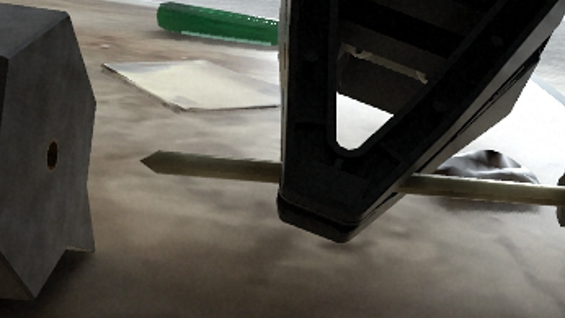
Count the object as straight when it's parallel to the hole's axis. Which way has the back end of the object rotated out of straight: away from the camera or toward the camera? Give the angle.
Away from the camera, 4.5°
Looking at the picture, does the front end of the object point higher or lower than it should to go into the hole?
lower
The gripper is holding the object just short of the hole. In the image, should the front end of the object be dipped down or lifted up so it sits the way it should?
up
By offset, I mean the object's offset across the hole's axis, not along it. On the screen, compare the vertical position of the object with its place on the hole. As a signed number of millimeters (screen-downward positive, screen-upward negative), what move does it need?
+0.8 mm
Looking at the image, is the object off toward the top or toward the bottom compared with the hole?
It's off toward the top of the image.
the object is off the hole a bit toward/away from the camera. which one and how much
away, 3.9 mm
